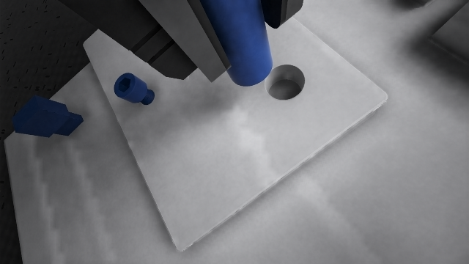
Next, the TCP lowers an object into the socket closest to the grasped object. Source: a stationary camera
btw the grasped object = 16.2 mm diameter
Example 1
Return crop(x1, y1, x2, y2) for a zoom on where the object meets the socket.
crop(160, 0, 340, 180)
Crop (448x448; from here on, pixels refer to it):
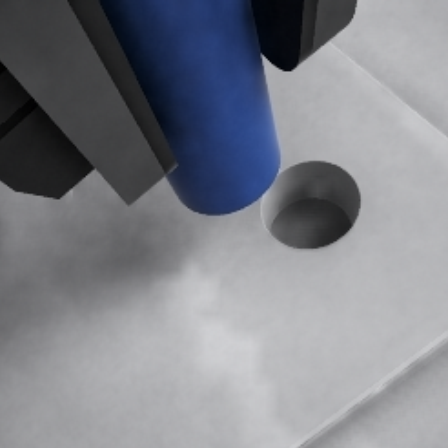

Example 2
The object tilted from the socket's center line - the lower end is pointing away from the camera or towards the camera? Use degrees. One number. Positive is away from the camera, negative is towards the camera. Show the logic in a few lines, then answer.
If it were straight, the object would be seen about 34° from end-on
It's seen about 40° from end-on
Its back end leans 40 - 34 = 6° away from the camera, so its lower end points towards the camera
Answer: -6

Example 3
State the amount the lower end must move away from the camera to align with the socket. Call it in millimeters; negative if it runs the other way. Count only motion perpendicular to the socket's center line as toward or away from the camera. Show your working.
Lower end at (225, 168), socket at (309, 203)
Gap along the axis ≈ 18.0 mm
Pushed straight in, it lands at (243, 222)
Its miss has a component of 3.8 px towards the camera
Scale that way ≈ 5.05 px/mm
Offset = 3.8 / 5.05 = 0.8 mm
Answer: 0.8

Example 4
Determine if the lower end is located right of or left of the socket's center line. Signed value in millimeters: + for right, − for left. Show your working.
Lower end at (225, 168), socket at (309, 203)
Gap along the axis ≈ 18.0 mm
Pushed straight in, it lands at (243, 222)
Its miss has a component of 67.9 px left
Scale that way ≈ 5.7 px/mm
Offset = 67.9 / 5.7 = 11.9 mm
Answer: -11.9

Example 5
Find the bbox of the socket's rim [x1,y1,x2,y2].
[261, 161, 360, 248]

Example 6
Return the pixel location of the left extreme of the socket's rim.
(261, 214)

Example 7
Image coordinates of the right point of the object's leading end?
(281, 151)

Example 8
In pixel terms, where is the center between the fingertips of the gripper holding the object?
(165, 14)

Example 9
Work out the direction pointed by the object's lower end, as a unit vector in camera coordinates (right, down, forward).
[0.33, 0.30, 0.90]

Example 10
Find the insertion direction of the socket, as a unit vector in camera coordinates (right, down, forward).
[0.27, 0.21, 0.94]
